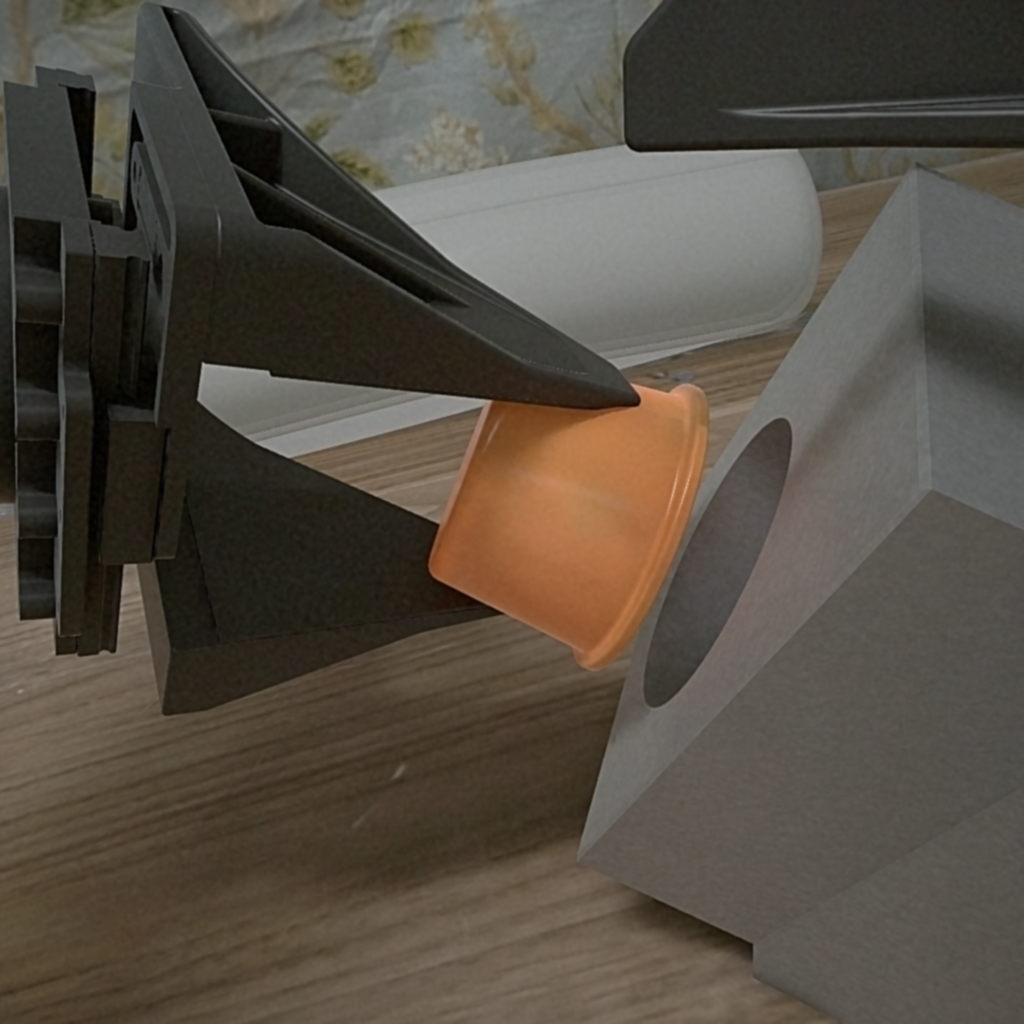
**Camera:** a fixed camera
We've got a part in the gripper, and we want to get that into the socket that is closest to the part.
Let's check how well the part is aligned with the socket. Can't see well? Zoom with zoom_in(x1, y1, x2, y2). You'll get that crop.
zoom_in(300, 220, 920, 840)
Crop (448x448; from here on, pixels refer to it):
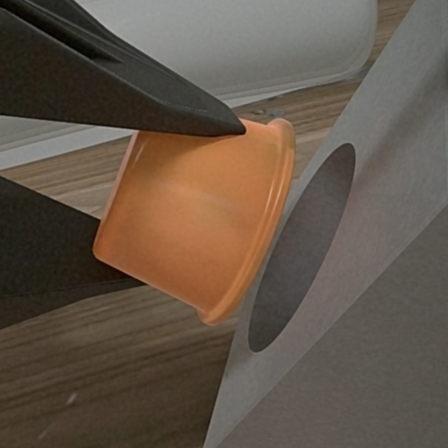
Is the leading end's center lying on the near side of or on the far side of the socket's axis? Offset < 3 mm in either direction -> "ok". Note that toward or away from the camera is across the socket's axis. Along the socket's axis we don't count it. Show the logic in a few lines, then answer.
Leading end at (245,222), socket at (297,246)
Gap along the axis ≈ 16.4 mm
Pushed straight in, it lands at (297,246)
Its miss has a component of 0.2 px to the far side
Scale that way ≈ 0.75 px/mm
Offset = 0.2 / 0.75 = 0.3 mm
Answer: ok
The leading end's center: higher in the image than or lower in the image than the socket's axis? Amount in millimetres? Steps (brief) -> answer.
Leading end at (245,222), socket at (297,246)
Gap along the axis ≈ 16.4 mm
Pushed straight in, it lands at (297,246)
Its miss has a component of 0.6 px toward the top of the picture
Scale that way ≈ 3.47 px/mm
Offset = 0.6 / 3.47 = 0.2 mm
Answer: 0.2 mm higher
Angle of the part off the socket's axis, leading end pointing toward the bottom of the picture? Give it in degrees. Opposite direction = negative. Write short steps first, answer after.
Leading end at (245,222)
30 mm back along its center line: (148,186)
If it were straight, that would be at (150,179)
The difference has a component of 7.0 px toward the bottom of the picture
At about 3.49 px/mm, that's 7.0 / 3.49 = 2.0 mm
Its rear end leans asin(2.0 / 30) = 4° that way, so its leading end points toward the top of the picture
Answer: -4
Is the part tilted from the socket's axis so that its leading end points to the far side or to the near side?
far side
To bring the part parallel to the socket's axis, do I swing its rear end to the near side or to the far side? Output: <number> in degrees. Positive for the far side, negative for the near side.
7
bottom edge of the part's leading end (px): (207,322)
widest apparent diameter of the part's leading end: 218 px
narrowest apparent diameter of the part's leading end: 55 px
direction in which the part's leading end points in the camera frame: [0.93, 0.34, 0.10]
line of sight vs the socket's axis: 78 degrees
